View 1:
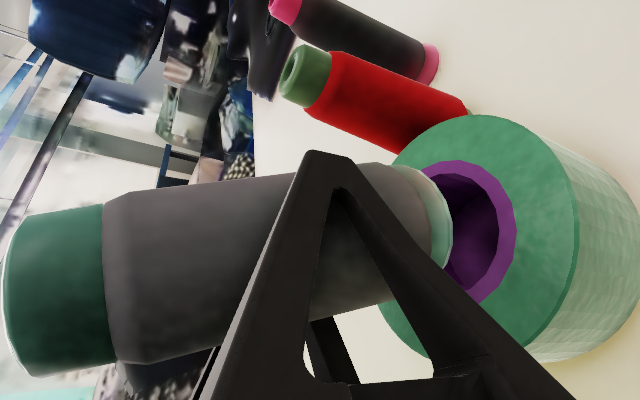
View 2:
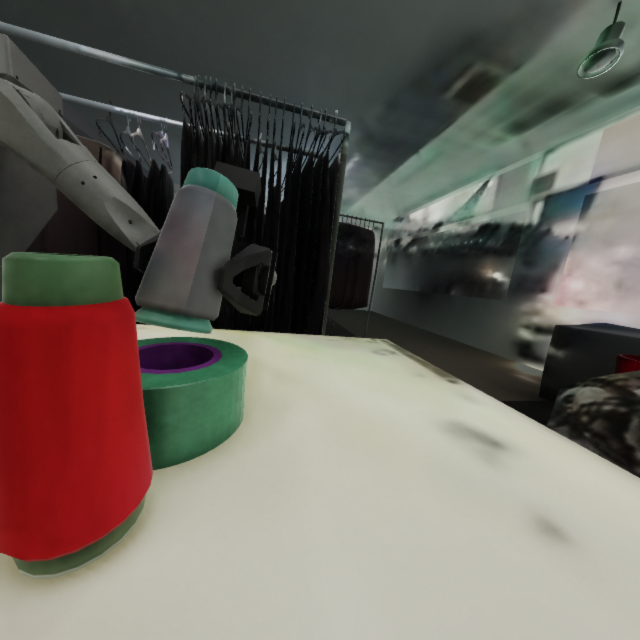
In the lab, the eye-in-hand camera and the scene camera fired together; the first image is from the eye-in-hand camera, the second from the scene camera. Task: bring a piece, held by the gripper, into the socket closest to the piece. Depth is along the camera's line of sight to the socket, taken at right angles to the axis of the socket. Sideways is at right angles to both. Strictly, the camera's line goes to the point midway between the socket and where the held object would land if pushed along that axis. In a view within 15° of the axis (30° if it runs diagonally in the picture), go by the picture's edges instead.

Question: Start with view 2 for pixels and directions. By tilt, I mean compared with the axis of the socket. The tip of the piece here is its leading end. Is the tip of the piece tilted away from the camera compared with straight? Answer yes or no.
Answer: no

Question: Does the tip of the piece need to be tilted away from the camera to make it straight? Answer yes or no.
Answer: yes

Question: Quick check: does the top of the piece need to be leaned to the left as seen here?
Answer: Yes.

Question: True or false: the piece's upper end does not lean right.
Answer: false

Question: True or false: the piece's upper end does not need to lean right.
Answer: true
